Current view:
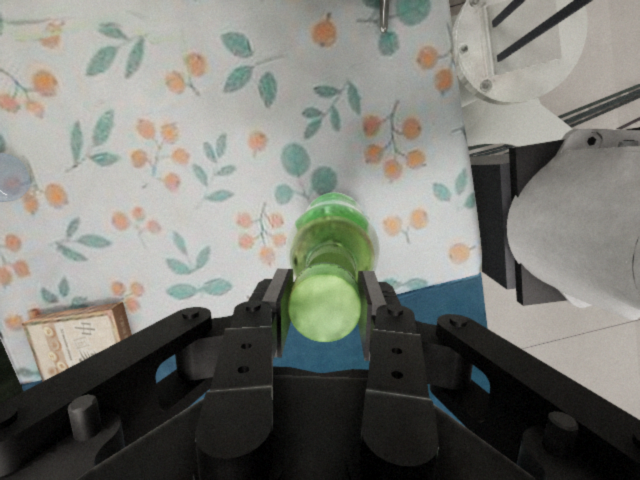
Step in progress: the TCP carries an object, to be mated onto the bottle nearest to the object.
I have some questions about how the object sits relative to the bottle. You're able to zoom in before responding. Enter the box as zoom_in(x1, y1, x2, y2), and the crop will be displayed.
zoom_in(270, 230, 390, 350)
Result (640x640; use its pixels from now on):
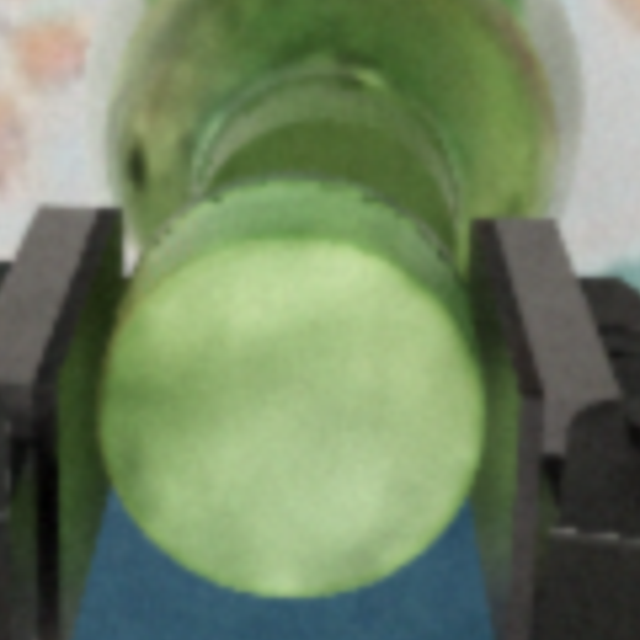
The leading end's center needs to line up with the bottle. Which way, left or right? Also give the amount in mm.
1.7 mm right
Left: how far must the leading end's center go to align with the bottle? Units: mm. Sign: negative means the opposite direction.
-1.7
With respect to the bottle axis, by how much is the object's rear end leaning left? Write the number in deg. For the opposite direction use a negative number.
-1
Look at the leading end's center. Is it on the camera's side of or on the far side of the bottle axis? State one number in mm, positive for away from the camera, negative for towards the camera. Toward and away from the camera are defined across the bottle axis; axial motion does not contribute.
2.3
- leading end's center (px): [295, 344]
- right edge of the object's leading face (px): [475, 360]
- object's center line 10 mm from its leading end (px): [292, 389]
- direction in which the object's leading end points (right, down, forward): [0.04, -0.20, 0.98]
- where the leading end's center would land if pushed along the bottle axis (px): [302, 271]
